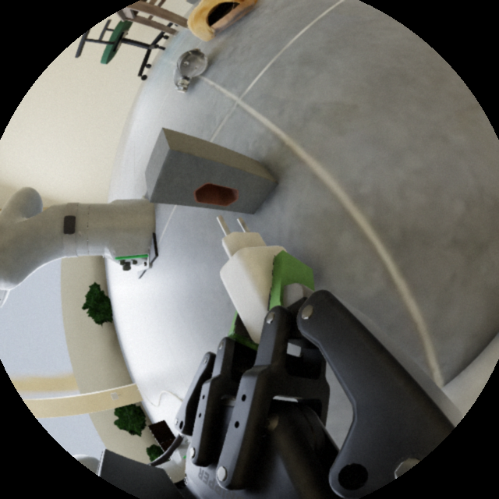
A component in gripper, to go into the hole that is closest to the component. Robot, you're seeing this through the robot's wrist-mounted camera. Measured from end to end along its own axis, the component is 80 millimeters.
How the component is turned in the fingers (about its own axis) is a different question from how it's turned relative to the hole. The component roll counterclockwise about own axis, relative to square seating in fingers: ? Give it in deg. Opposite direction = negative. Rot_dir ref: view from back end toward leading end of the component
0
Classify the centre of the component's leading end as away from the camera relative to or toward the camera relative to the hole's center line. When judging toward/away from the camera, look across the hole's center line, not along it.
Away
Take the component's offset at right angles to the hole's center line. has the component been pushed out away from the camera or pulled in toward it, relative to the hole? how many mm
pushed out away from the camera, 13.6 mm
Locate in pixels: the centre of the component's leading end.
[230, 218]
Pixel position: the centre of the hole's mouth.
[217, 195]
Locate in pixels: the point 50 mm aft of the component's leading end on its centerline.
[265, 282]
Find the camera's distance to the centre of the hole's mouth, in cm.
12.6 cm
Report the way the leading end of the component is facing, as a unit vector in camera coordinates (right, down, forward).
[-0.46, -0.81, 0.37]
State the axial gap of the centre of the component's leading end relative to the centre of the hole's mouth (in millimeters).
11.5 mm
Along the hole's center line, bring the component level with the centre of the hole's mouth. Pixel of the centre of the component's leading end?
[223, 206]
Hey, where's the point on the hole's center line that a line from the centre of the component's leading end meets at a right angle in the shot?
[224, 207]
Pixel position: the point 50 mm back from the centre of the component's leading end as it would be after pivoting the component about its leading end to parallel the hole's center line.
[266, 281]
